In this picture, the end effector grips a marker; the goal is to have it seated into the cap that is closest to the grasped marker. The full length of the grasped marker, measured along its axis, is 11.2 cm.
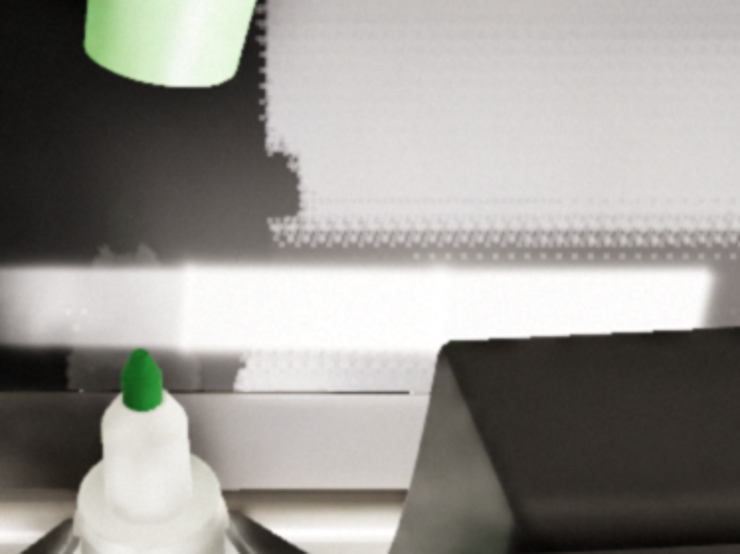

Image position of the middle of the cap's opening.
[160, 56]
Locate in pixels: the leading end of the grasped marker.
[139, 352]
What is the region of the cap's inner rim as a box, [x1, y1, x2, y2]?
[91, 30, 229, 84]
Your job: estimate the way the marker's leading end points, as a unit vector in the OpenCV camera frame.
[-0.05, -0.92, -0.39]
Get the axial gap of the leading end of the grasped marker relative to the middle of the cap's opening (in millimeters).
31 mm
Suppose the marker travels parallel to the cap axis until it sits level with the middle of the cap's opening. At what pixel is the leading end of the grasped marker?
[188, 85]
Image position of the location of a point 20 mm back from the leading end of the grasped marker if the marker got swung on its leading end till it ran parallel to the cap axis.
[111, 506]
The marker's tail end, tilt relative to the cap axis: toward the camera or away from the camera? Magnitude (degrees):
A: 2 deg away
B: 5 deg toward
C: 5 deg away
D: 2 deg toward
C
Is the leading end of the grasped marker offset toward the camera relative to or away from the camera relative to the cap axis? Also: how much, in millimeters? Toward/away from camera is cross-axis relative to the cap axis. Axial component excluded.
toward, 7 mm
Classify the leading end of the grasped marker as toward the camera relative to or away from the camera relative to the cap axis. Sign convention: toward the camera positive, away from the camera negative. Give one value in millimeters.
+7
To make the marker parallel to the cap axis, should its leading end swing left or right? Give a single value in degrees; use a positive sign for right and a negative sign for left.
+12
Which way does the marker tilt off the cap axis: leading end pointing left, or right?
left
